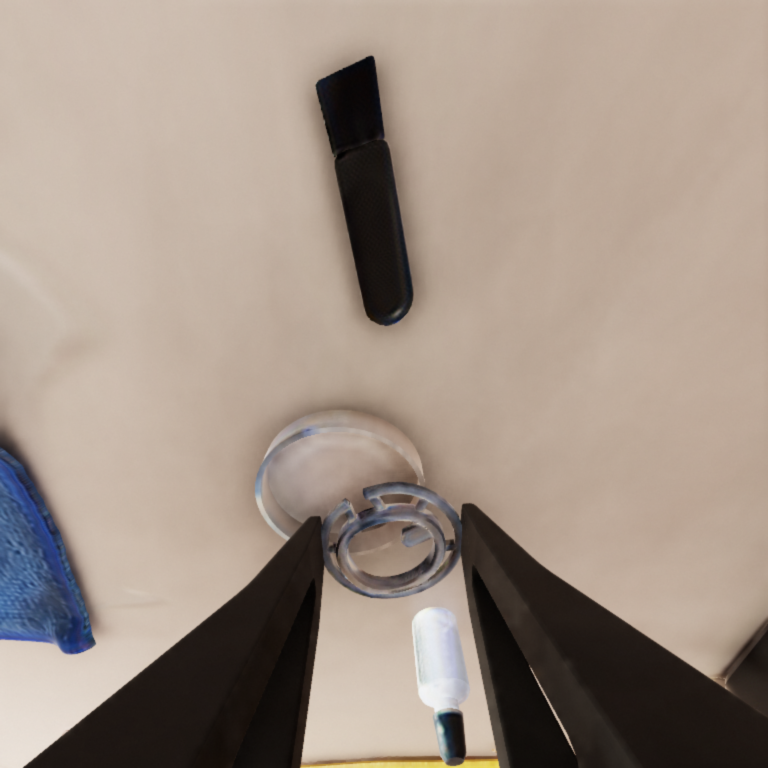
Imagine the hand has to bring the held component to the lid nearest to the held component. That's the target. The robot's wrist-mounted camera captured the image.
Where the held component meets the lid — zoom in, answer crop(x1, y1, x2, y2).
crop(80, 290, 540, 750)
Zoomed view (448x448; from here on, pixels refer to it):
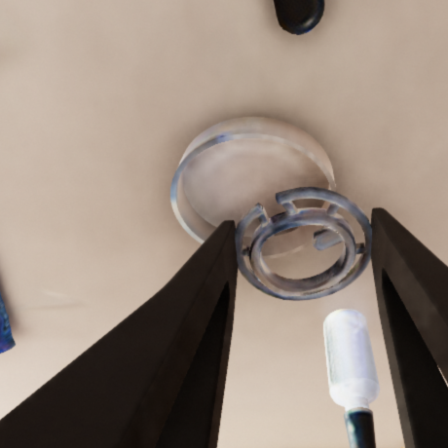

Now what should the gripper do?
Tilt the held component's back end 4 degrees away from the viewer, pivoting on its leading end. Shift the held component 14 mm to the left and 6 mm toward the viewer. Then slide it straight in.

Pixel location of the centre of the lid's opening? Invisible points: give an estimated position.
x=254, y=202

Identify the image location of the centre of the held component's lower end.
x=300, y=243

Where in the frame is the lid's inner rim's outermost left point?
x=175, y=199

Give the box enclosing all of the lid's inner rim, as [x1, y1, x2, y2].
[176, 138, 332, 256]

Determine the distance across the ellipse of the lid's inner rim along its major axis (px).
156

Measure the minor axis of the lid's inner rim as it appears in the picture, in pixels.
116

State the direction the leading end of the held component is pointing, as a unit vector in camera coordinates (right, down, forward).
[-0.01, -0.41, 0.91]

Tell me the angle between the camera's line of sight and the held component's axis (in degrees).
45

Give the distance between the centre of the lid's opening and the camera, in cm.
12.0 cm

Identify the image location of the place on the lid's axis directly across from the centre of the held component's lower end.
x=251, y=225

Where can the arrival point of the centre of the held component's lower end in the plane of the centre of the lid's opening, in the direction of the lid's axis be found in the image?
x=300, y=220
